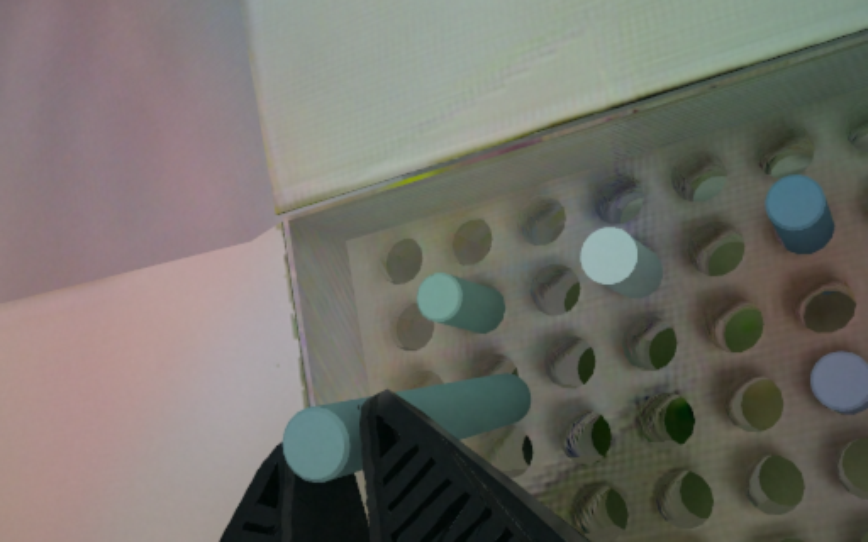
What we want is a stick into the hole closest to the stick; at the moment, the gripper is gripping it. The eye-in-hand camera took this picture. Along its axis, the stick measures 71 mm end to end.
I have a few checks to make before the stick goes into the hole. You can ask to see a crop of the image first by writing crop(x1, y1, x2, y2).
crop(380, 290, 550, 460)
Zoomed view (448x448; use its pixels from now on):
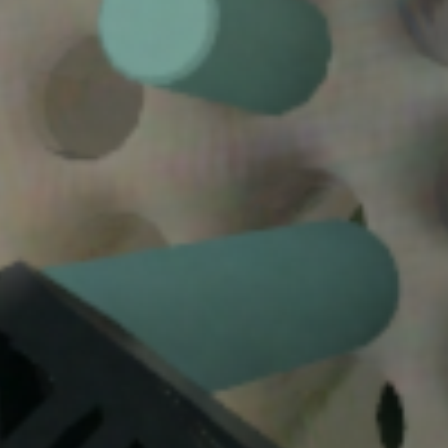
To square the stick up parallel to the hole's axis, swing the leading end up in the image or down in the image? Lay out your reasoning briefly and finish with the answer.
Leading end at x=335, y=285
30 mm back along its center line: x=175, y=323
If it were straight, that would be at x=143, y=270
The difference has a component of 49.1 px down in the image
At about 18.63 px/mm, that's 49.1 / 18.63 = 2.6 mm
Its rear end leans asin(2.6 / 30) = 5° that way, so its leading end points up in the image
Answer: down
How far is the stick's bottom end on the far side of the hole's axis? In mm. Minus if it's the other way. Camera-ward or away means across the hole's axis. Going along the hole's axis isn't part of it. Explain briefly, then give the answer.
Leading end at x=335, y=285, hole at x=303, y=234
Gap along the axis ≈ 0.7 mm
Pushed straight in, it lands at x=339, y=285
Its miss has a component of 40.4 px closer to the camera
Scale that way ≈ 14.62 px/mm
Offset = 40.4 / 14.62 = 2.8 mm
Answer: -2.8
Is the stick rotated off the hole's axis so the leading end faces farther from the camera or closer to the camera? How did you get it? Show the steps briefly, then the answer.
Leading end at x=335, y=285
30 mm back along its center line: x=175, y=323
If it were straight, that would be at x=143, y=270
The difference has a component of 35.2 px closer to the camera
At about 17.09 px/mm, that's 35.2 / 17.09 = 2.1 mm
Its rear end leans asin(2.1 / 30) = 4° that way, so its leading end points farther from the camera
Answer: farther
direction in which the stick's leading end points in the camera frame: [0.35, 0.05, 0.94]
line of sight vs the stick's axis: 17°
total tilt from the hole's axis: 6°
